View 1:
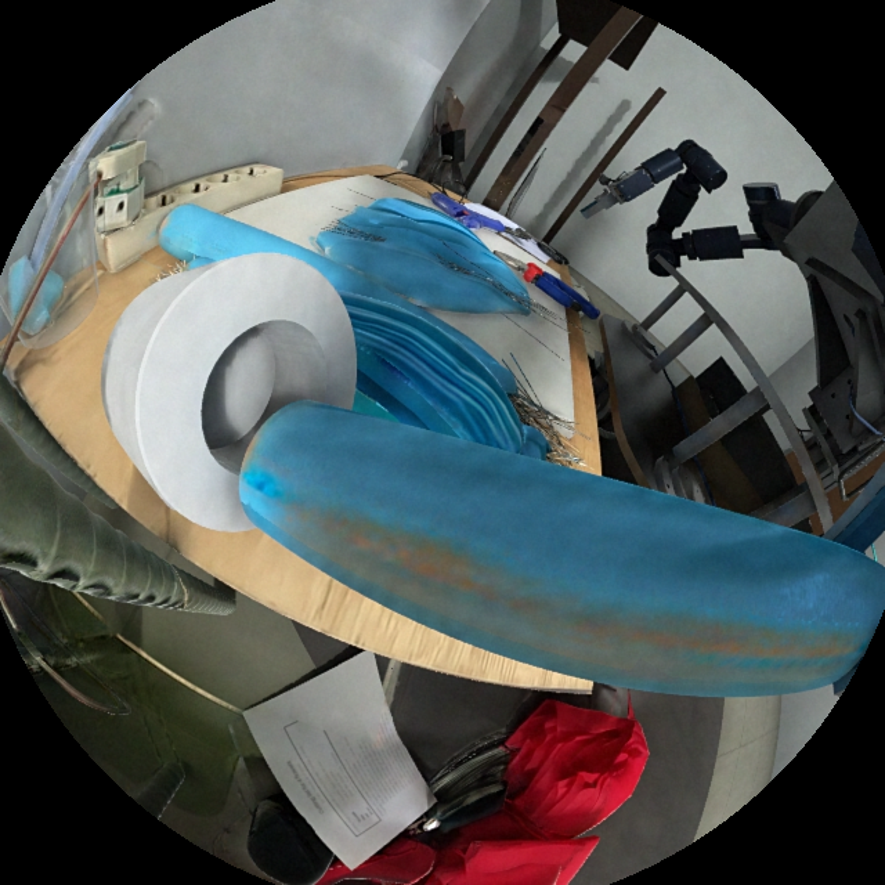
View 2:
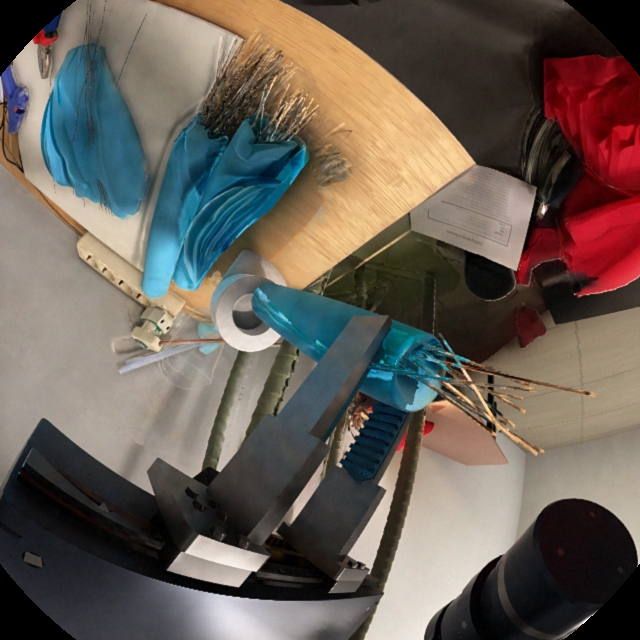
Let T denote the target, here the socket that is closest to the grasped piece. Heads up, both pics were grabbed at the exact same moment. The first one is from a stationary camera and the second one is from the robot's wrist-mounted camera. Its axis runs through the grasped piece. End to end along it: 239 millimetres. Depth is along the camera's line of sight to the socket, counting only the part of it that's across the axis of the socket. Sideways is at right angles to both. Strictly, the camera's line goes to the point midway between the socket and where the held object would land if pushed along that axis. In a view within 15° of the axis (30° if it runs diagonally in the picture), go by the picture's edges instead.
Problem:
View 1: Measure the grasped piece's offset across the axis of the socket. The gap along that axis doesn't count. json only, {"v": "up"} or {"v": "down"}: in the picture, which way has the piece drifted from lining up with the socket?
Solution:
{"v": "down"}
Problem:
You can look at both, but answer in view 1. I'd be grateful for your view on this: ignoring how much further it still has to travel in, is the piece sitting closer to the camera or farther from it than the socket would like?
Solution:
farther
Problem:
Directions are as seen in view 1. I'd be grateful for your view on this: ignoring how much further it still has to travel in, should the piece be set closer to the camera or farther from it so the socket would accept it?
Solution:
closer
